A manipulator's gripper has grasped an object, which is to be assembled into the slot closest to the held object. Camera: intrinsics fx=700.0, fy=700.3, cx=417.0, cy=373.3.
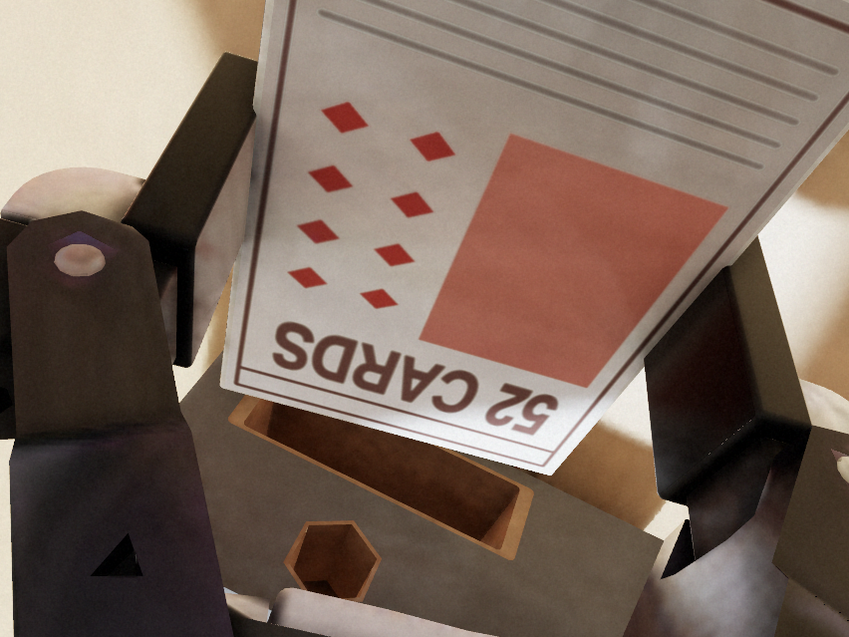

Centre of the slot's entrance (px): (385, 456)
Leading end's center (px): (397, 397)
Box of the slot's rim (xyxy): [242, 370, 520, 551]
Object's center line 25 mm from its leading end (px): (435, 312)
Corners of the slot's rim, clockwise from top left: (280, 370), (520, 487), (500, 551), (242, 424)
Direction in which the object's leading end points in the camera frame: [-0.28, 0.60, 0.75]
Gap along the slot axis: 32.1 mm
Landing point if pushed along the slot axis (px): (362, 479)
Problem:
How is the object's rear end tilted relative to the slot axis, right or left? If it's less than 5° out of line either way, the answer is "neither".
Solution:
neither
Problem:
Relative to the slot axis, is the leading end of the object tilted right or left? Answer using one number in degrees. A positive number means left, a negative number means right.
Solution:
0.8
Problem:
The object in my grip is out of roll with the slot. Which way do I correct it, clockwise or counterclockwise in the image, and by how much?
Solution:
Clockwise, by 14.3°.
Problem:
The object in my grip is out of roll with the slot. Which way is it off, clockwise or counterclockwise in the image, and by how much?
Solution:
Counterclockwise, by 14.3°.
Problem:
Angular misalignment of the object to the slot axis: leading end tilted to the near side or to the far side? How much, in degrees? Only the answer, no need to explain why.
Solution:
0.4° to the far side
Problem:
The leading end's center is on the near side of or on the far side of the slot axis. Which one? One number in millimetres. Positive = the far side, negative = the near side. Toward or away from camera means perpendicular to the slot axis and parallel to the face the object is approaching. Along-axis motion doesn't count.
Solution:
-8.3
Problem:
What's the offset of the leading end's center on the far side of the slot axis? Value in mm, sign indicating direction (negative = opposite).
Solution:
-8.3
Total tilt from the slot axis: 0.9°
